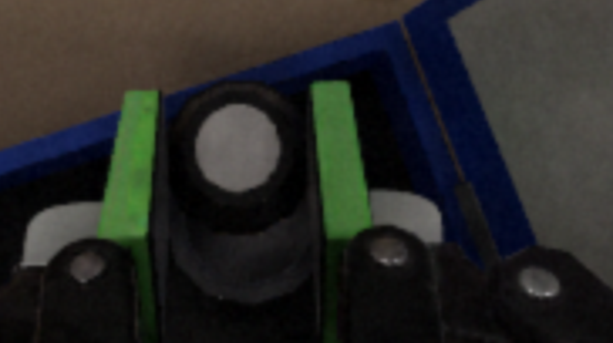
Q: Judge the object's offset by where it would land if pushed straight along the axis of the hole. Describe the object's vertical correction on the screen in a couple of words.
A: Move it down
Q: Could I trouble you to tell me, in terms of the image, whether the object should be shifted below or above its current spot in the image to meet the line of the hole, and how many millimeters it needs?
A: Below, 10 mm
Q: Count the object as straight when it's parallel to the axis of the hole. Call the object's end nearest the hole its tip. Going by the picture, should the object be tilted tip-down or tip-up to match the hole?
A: tip-up
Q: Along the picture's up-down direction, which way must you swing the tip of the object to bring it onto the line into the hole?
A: Upward
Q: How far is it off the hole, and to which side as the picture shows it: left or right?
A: 1 mm to the left
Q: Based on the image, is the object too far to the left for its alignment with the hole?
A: Yes
